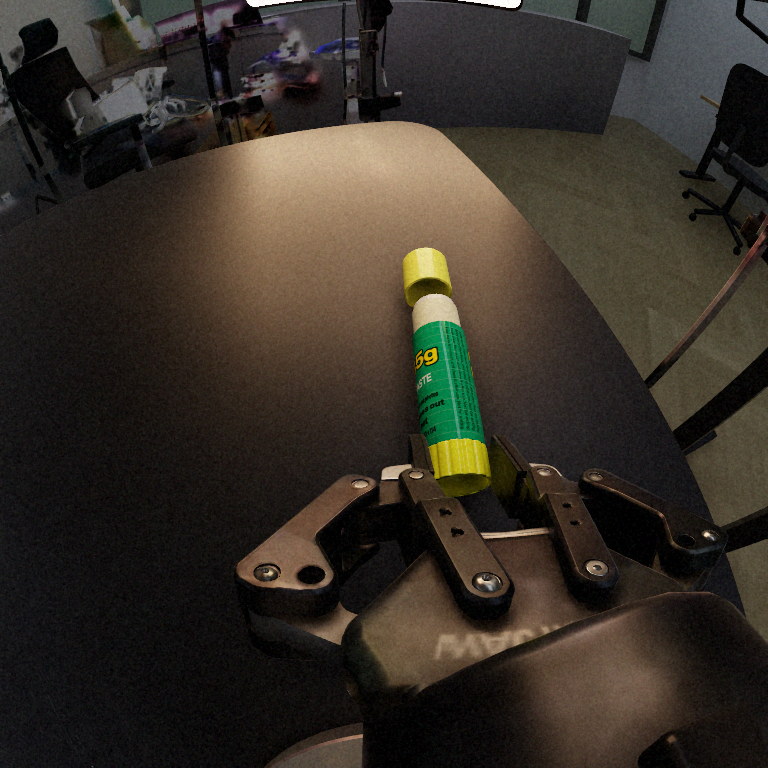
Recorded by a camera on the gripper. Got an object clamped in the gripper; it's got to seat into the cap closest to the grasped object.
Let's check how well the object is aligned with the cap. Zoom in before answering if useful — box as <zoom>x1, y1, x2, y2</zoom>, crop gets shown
<zoom>290, 240, 530, 480</zoom>
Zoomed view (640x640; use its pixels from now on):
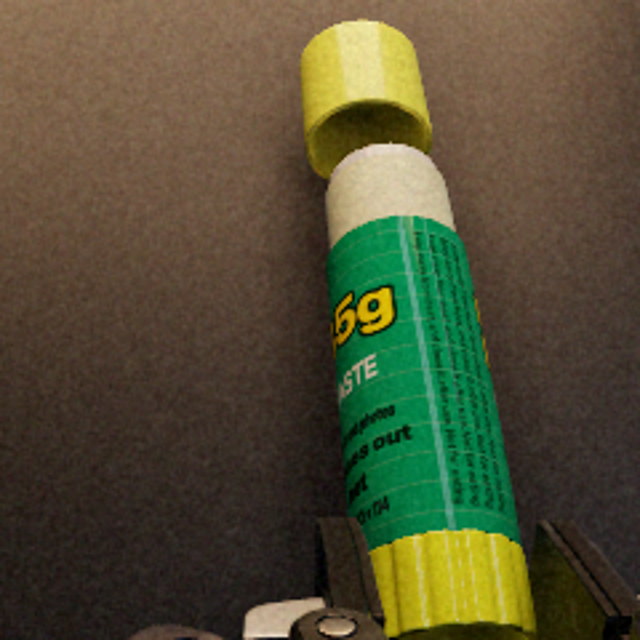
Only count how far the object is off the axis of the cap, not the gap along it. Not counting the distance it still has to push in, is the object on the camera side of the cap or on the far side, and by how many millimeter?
On the camera side, 2.3 mm.
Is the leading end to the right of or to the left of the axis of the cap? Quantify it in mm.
right, 2.2 mm
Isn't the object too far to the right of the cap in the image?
Yes
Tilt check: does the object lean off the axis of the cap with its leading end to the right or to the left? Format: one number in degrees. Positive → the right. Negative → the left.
-1
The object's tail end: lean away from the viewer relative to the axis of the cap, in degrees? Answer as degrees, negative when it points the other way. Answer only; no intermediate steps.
-3
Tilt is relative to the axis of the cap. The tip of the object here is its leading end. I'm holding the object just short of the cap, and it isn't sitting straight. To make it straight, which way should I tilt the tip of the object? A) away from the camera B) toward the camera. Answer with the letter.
B
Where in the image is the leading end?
[383, 182]
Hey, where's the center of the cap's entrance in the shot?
[369, 146]
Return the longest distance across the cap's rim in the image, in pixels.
118 px
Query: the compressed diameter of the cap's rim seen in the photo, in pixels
81 px
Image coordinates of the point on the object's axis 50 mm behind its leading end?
[411, 362]
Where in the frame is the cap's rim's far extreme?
[374, 185]
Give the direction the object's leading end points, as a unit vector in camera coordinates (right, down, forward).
[-0.03, -0.82, 0.58]
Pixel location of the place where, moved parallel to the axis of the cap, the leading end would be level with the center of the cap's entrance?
[377, 138]
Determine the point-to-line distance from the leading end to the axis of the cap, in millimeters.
3.2 mm
